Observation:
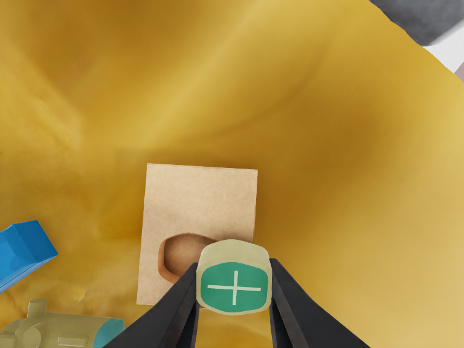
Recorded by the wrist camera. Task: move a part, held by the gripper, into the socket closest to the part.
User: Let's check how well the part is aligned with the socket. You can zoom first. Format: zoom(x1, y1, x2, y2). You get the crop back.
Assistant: zoom(110, 78, 380, 348)
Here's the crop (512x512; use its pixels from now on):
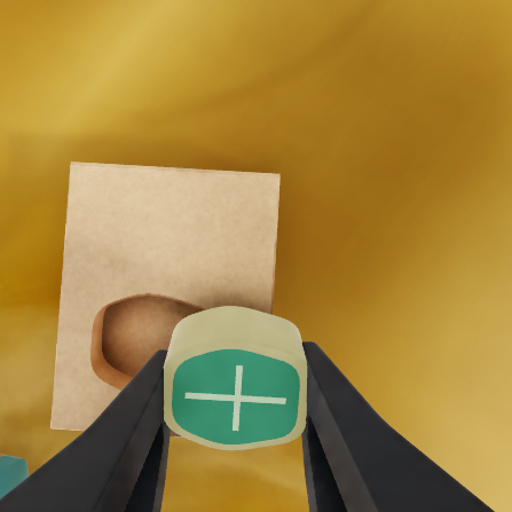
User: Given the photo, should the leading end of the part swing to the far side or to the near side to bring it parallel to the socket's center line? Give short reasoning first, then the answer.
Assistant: If it were straight, the part would be seen about 17° from end-on
It's seen about 29° from end-on
Its rear end leans 29 - 17 = 12° to the far side, so its leading end points to the near side
Answer: far side
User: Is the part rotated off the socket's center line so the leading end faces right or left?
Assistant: left
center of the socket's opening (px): (152, 345)
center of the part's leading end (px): (235, 356)
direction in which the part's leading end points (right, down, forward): [0.01, -0.15, 0.99]
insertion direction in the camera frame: [0.01, 0.05, 1.00]
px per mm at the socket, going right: 4.0
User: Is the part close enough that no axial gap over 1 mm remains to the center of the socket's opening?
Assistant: no
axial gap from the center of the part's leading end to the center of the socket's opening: 7.5 mm
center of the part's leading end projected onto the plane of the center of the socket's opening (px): (235, 346)
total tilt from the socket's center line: 12°
